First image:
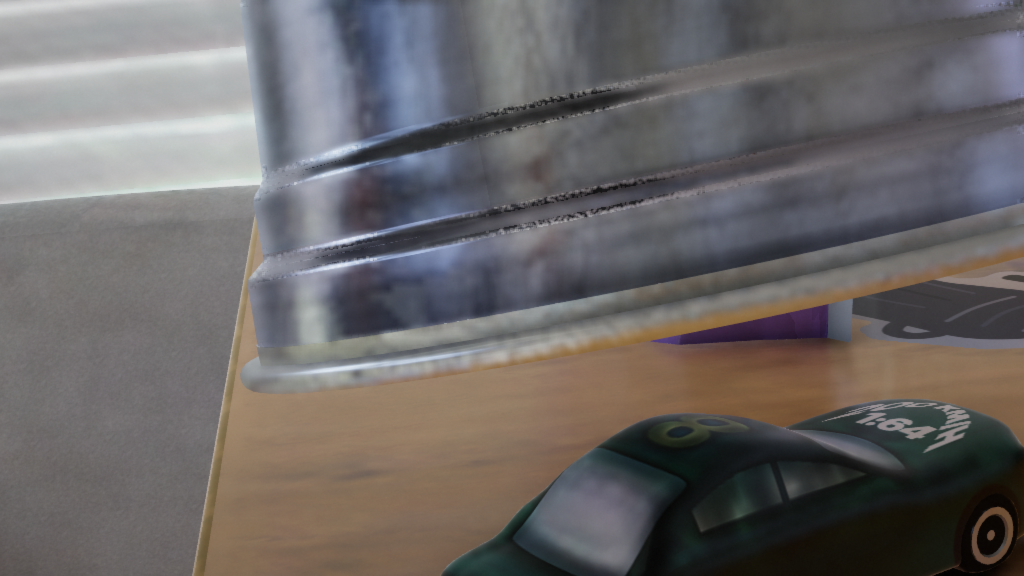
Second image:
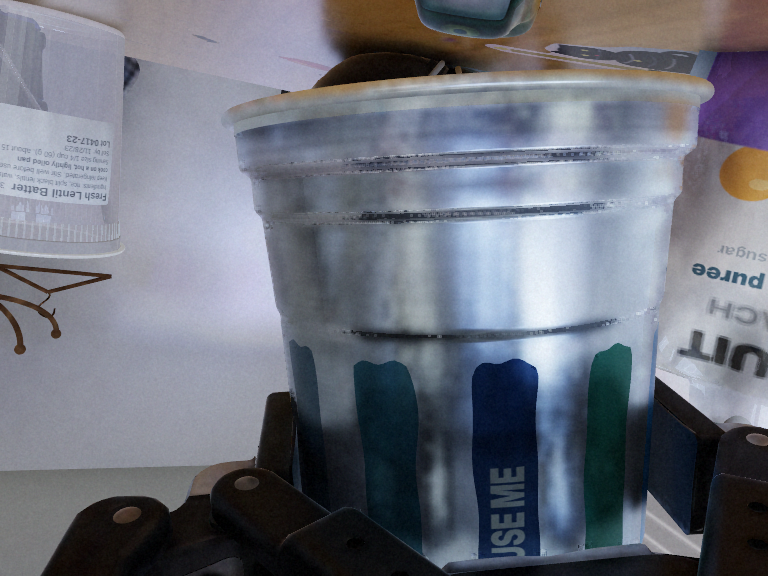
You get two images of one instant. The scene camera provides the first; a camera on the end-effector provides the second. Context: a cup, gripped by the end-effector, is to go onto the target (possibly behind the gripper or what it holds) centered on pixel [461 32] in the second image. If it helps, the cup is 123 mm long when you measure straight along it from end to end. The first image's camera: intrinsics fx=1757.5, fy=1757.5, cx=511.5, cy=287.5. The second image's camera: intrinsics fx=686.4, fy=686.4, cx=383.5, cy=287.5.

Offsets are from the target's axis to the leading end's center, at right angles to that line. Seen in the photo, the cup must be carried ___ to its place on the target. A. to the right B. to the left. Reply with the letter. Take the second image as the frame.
B
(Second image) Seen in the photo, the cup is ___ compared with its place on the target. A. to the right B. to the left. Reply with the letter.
A
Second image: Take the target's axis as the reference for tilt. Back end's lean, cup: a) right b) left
a
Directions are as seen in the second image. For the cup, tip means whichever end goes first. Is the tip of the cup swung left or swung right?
It's swung left.
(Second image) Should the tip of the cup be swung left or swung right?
It should be swung right.
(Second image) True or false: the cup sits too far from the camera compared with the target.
True
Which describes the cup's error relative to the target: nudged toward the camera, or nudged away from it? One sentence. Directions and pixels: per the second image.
It's nudged away from the camera.
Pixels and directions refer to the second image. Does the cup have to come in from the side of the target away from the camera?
Yes
